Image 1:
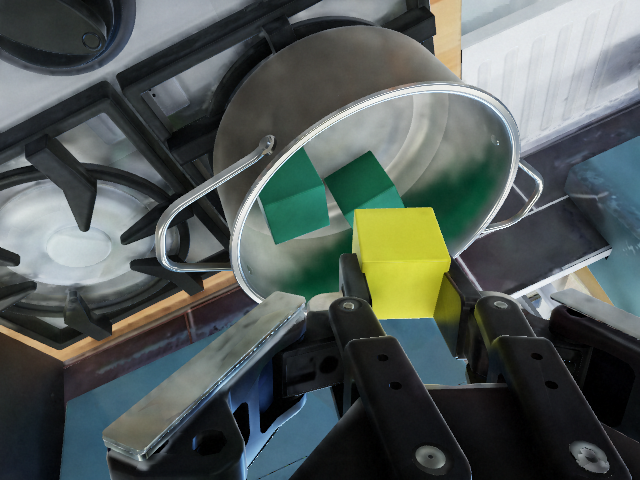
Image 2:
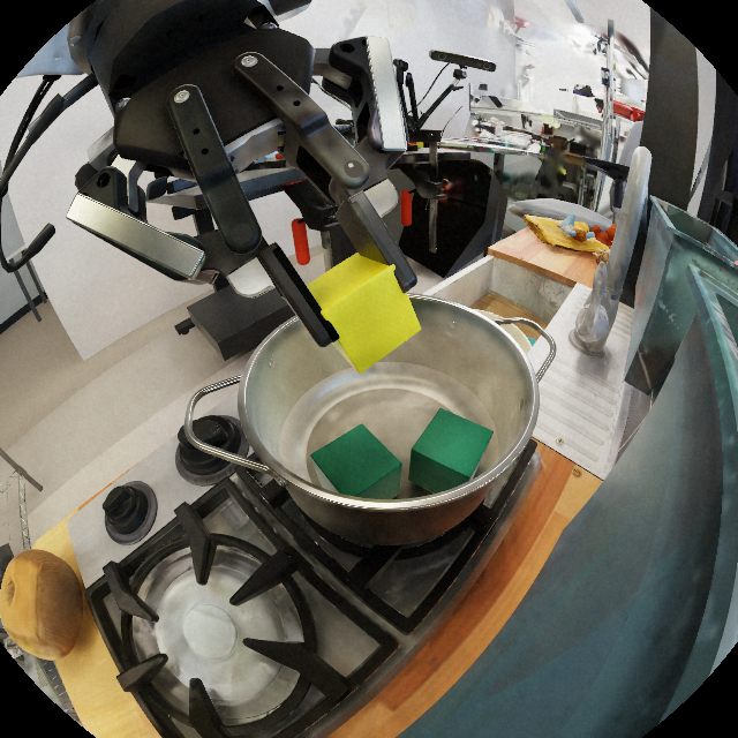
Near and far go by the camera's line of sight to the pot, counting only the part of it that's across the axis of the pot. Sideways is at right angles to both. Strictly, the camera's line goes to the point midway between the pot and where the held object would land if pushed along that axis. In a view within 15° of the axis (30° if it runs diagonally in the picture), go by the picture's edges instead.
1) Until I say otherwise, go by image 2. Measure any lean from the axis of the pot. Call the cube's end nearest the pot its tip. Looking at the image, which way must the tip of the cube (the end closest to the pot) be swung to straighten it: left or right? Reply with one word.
left
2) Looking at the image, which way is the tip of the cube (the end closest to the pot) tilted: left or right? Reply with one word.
right
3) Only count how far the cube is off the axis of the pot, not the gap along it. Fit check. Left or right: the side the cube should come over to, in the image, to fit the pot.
Right
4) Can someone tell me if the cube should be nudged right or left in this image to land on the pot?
It should be nudged right.
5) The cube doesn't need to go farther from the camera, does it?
No, it doesn't.
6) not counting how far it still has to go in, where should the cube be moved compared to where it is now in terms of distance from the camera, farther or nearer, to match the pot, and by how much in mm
nearer, 3.3 mm
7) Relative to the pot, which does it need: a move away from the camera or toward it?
toward
